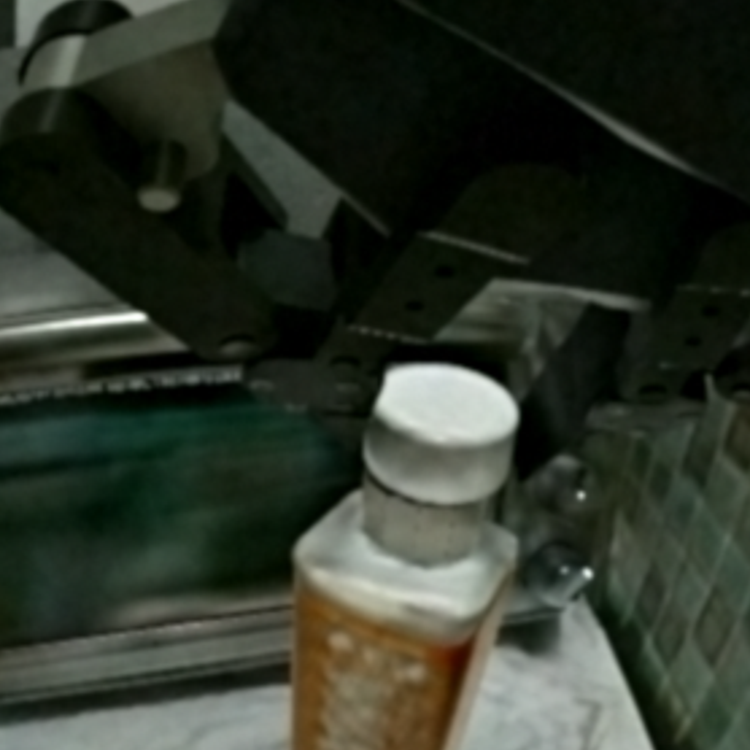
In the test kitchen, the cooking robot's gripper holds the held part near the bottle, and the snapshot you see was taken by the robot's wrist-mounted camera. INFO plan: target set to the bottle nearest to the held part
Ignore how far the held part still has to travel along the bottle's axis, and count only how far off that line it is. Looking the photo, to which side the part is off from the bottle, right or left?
Right
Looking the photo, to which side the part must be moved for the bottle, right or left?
Left
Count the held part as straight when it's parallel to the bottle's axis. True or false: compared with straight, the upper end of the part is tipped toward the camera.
True
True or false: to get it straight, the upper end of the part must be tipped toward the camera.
False
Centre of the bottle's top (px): x=427, y=476
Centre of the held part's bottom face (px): x=436, y=459
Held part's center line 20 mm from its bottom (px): x=445, y=400
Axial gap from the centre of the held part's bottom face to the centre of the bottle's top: 5.1 mm
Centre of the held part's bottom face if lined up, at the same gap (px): x=430, y=461
